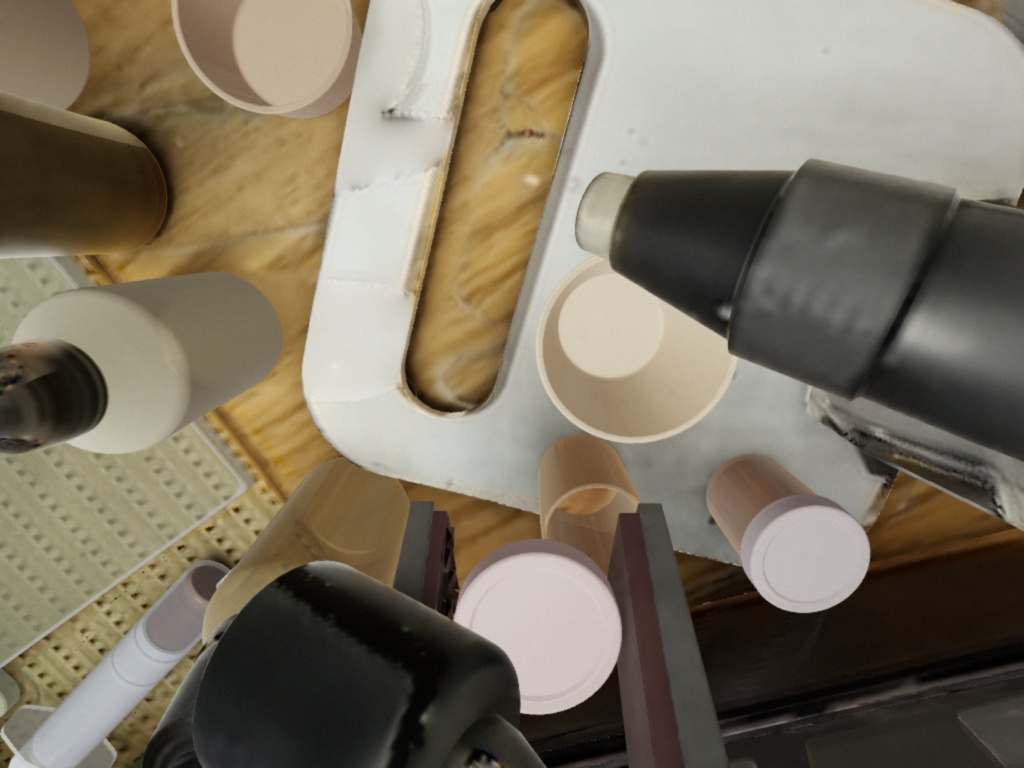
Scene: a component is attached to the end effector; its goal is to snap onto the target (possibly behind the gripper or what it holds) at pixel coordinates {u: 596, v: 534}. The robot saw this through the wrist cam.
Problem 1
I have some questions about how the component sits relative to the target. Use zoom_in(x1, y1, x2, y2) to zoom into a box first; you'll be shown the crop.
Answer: zoom_in(280, 338, 710, 768)
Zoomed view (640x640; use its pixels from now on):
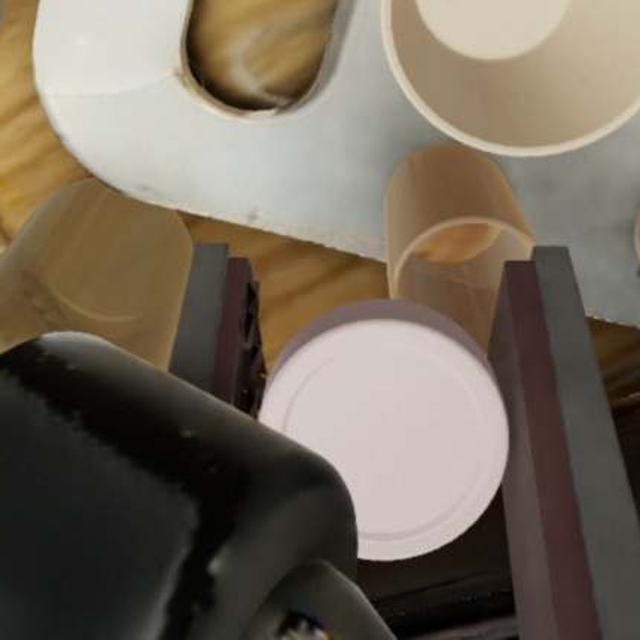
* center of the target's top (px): (470, 291)
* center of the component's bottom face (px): (381, 414)
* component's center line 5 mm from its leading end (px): (382, 439)
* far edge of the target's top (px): (482, 362)
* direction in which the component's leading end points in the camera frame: [0.02, -0.08, 1.00]
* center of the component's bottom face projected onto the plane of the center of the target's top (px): (371, 272)
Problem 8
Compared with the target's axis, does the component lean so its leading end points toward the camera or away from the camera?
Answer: away
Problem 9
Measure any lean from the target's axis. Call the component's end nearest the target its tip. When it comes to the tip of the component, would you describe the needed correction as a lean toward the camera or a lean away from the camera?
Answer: Toward
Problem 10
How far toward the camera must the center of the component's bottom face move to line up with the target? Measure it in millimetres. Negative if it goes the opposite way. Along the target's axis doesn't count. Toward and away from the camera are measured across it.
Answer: -5.2
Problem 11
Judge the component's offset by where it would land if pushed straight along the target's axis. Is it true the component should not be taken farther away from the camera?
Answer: No
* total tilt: 10.0 degrees
